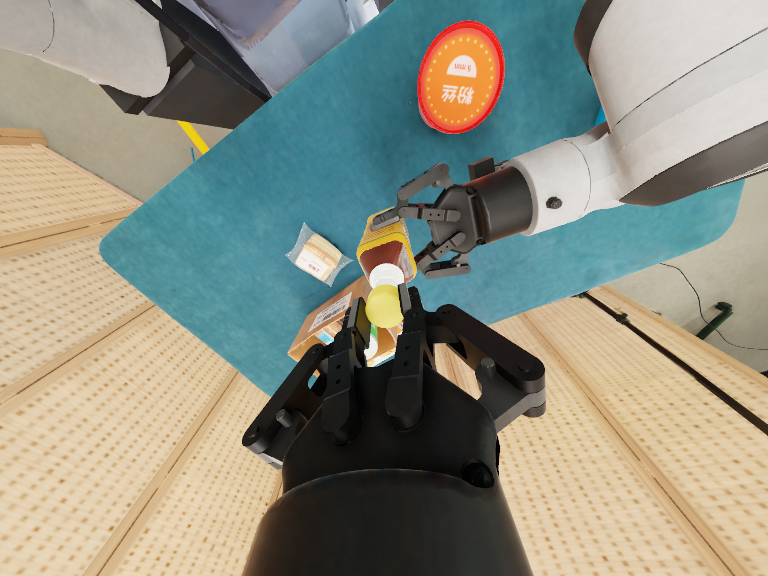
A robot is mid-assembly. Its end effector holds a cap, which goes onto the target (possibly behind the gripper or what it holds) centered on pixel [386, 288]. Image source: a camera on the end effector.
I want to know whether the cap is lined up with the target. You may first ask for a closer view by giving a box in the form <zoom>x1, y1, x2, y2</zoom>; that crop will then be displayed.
<zoom>320, 250, 420, 350</zoom>
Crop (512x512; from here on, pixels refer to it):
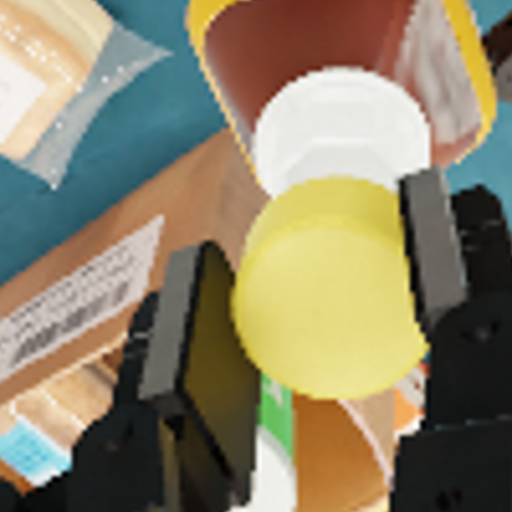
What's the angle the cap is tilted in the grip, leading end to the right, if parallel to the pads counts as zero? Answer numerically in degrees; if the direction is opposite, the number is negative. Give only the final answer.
1
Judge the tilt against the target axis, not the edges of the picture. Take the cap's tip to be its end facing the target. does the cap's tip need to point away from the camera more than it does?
no
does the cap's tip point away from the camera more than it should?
yes
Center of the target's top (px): [341, 199]
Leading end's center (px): [340, 264]
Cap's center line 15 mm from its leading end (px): [334, 307]
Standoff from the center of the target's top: 17.3 mm
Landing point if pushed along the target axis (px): [341, 209]
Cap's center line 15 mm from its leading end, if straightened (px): [340, 319]
